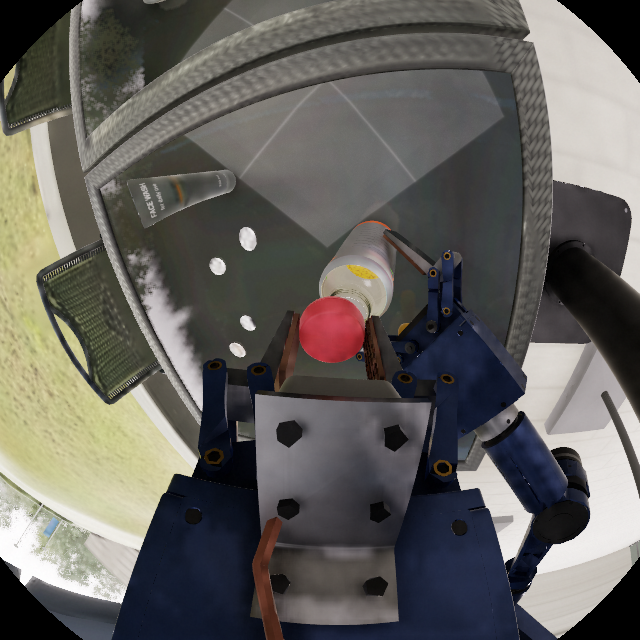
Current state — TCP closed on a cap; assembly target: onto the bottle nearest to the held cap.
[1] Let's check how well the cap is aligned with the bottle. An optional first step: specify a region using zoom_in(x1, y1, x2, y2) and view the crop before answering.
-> zoom_in(290, 270, 410, 390)
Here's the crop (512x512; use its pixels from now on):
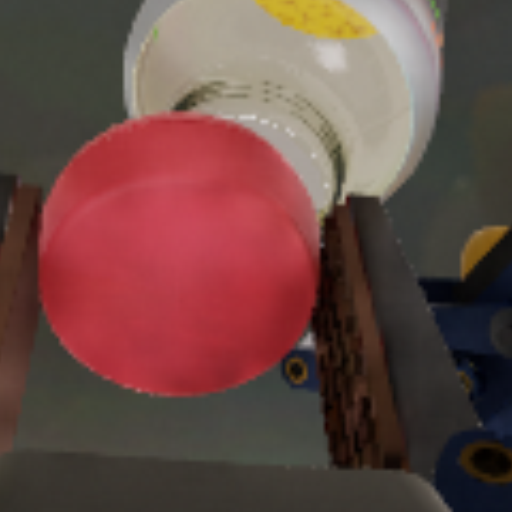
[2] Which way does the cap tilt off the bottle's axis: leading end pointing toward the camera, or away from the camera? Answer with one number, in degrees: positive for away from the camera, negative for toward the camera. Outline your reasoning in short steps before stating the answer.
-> Leading end at (180, 222)
10 mm back along its center line: (179, 261)
If it were straight, that would be at (162, 261)
The difference has a component of 4.8 px toward the camera
At about 5.73 px/mm, that's 4.8 / 5.73 = 0.8 mm
Its back end leans asin(0.8 / 10) = 5° that way, so its leading end points away from the camera
Answer: 5
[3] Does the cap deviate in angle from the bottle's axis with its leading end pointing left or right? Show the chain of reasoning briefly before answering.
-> Leading end at (180, 222)
10 mm back along its center line: (179, 261)
If it were straight, that would be at (162, 261)
The difference has a component of 15.3 px right
At about 7.27 px/mm, that's 15.3 / 7.27 = 2.1 mm
Its back end leans asin(2.1 / 10) = 12° that way, so its leading end points left
Answer: Left
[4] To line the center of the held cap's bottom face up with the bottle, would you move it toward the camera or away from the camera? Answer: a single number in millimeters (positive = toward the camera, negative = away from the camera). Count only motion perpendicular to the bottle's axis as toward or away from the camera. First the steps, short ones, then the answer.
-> Leading end at (180, 222), bottle at (238, 193)
Gap along the axis ≈ 18.1 mm
Pushed straight on, it lands at (207, 160)
Its miss has a component of 19.5 px toward the camera
Scale that way ≈ 5.3 px/mm
Offset = 19.5 / 5.3 = 3.7 mm
Answer: -3.7
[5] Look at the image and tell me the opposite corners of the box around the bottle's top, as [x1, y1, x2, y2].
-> [149, 110, 331, 271]
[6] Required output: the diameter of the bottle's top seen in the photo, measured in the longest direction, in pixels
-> 187 px
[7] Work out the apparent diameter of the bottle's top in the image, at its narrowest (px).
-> 154 px
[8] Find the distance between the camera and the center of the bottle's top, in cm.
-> 18.6 cm
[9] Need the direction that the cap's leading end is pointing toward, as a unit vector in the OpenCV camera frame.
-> [0.05, -0.53, 0.84]
